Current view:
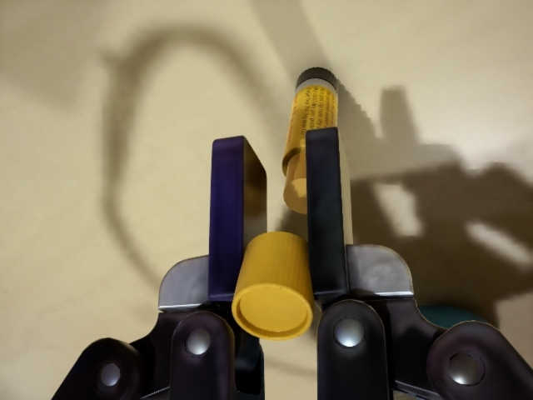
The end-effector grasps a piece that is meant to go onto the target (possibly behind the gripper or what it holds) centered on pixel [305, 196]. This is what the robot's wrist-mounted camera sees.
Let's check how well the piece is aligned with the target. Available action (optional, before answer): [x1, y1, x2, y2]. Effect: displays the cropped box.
[190, 60, 470, 340]
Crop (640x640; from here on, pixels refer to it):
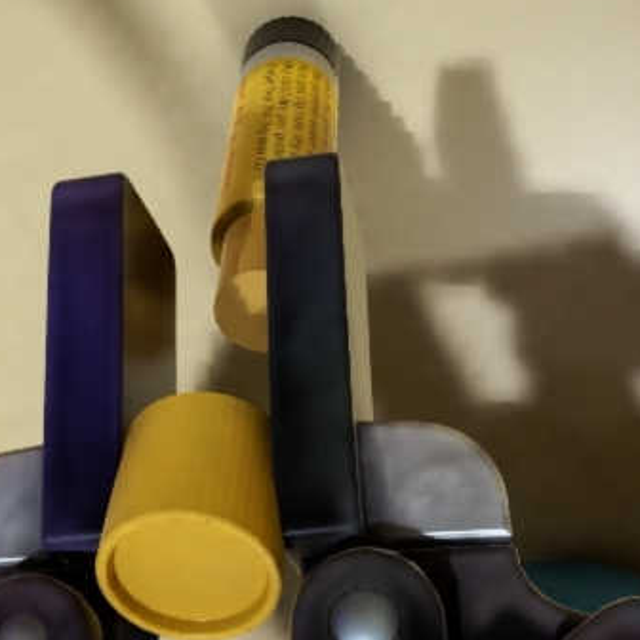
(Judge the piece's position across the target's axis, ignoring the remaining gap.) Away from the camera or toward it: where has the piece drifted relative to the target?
Toward it
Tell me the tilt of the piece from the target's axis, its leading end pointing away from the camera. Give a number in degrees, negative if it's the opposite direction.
1
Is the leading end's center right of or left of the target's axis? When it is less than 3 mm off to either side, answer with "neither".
Left
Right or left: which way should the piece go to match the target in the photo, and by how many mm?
Right, 3.8 mm
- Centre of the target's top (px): x=264, y=312
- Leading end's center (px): x=208, y=454
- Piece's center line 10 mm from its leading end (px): x=195, y=534
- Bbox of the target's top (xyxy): [213, 270, 315, 351]
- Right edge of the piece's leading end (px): x=292, y=466
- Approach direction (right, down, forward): [0.12, -0.60, 0.79]
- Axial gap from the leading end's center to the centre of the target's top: 30.9 mm
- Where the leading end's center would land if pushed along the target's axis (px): x=236, y=261
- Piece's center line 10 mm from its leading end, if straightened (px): x=196, y=536
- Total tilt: 1 deg
